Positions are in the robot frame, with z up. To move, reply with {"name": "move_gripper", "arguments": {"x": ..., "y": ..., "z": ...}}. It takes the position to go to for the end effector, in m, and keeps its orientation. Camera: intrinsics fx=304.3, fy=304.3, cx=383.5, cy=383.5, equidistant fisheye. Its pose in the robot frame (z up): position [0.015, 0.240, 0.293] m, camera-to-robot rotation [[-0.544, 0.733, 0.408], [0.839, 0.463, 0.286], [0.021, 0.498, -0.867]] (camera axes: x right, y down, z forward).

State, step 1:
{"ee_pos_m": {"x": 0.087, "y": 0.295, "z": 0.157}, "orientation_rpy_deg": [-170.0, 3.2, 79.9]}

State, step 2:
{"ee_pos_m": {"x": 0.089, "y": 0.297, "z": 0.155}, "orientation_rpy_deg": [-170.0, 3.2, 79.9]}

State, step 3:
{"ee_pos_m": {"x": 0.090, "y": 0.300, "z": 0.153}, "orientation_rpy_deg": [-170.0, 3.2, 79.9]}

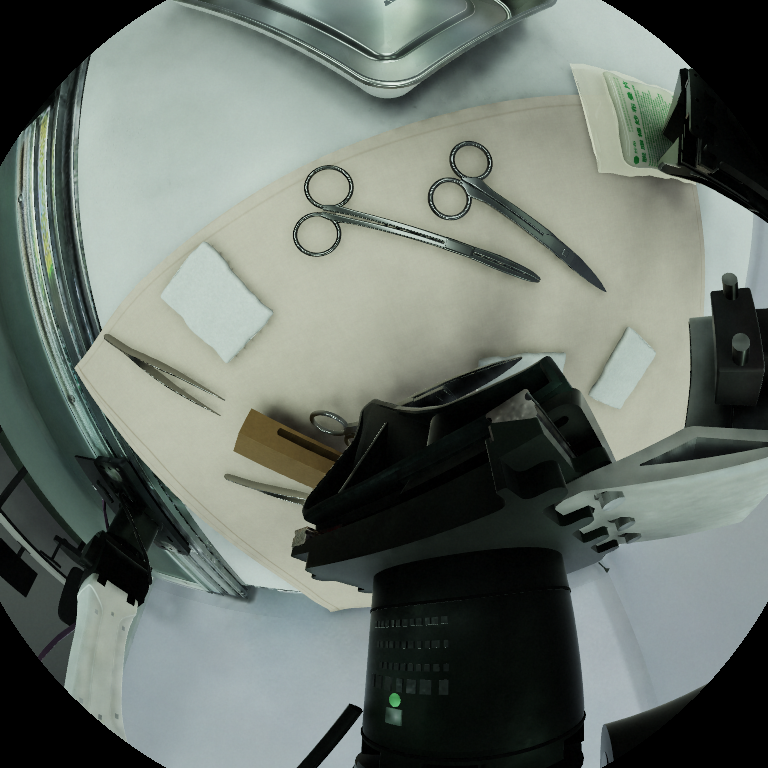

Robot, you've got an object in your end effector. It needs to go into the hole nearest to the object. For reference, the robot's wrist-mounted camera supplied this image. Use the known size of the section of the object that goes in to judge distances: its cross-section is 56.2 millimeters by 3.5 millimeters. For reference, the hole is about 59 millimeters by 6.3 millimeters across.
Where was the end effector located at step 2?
{"x": 0.089, "y": 0.297, "z": 0.155}
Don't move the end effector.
{"name": "move_gripper", "arguments": {"x": 0.090, "y": 0.300, "z": 0.153}}
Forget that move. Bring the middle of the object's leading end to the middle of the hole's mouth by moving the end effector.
{"name": "move_gripper", "arguments": {"x": 0.099, "y": 0.290, "z": 0.162}}
